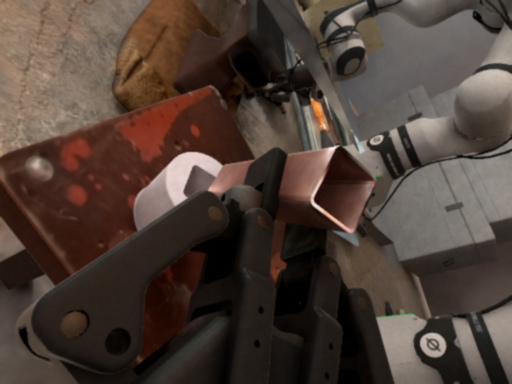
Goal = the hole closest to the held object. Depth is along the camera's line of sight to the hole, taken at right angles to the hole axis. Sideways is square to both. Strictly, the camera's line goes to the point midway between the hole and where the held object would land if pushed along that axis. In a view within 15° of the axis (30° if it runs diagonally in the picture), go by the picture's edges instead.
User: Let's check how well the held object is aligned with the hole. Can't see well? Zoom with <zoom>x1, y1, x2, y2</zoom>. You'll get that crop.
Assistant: <zoom>170, 90, 350, 270</zoom>
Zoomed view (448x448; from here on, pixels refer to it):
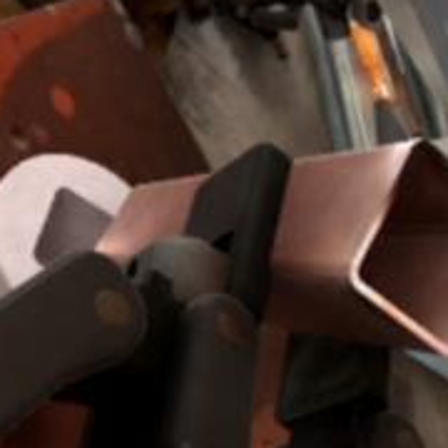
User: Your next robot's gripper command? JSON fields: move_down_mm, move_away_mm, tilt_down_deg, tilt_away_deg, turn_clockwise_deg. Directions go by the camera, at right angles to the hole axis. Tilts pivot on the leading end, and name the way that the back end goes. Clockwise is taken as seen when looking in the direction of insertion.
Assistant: {"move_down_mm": -10.2, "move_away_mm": -8.8, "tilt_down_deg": -12, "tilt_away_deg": 25, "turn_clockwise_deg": -3}
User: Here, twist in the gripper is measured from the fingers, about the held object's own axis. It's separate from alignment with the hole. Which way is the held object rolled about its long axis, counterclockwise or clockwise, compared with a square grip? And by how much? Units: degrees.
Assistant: Clockwise, 1°
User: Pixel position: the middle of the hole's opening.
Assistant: [86, 243]
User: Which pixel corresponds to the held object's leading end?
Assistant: [148, 246]
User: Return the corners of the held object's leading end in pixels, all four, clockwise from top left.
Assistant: [136, 180], [206, 231], [160, 310], [86, 262]
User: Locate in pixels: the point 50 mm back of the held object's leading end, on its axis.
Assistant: [242, 247]
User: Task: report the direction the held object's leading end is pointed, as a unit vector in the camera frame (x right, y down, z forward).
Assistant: [-0.46, -0.01, 0.89]
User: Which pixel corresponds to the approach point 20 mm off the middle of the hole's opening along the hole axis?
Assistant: [128, 210]
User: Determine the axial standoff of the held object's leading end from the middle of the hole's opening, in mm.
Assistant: 9.0 mm
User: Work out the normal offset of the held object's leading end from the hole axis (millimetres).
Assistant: 13.5 mm
